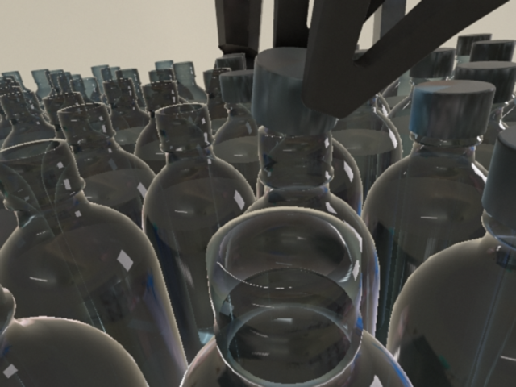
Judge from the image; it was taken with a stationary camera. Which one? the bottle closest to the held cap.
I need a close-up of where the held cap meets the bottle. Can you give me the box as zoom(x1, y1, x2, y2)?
zoom(220, 30, 350, 160)
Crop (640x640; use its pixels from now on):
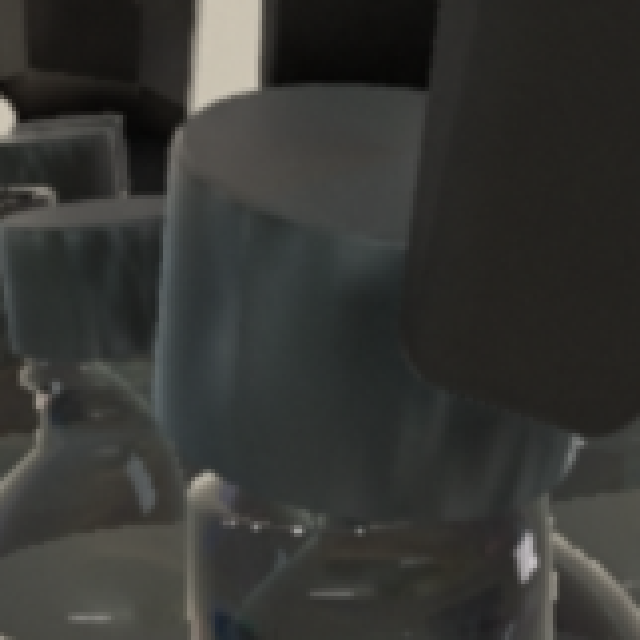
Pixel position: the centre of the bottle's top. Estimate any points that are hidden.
(364, 481)
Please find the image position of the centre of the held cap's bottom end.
(363, 416)
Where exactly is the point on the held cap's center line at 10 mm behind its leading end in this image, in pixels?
(387, 268)
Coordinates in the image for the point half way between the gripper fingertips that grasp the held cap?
(414, 299)
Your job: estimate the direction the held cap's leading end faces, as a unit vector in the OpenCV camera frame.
[-0.08, 0.77, 0.63]
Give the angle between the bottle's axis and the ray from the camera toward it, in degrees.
73.9
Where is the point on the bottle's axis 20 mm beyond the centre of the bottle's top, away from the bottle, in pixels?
(351, 167)
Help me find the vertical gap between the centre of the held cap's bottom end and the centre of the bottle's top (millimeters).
4.6
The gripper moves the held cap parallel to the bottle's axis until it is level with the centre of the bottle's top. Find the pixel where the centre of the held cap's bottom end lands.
(366, 483)
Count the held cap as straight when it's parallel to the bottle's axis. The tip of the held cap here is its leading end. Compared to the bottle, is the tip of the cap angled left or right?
Left.
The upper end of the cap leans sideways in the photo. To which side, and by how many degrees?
Right, 10.5°
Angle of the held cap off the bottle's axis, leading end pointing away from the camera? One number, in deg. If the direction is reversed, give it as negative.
11.9
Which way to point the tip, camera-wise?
Toward the camera.
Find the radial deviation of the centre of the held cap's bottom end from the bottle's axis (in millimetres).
0.5
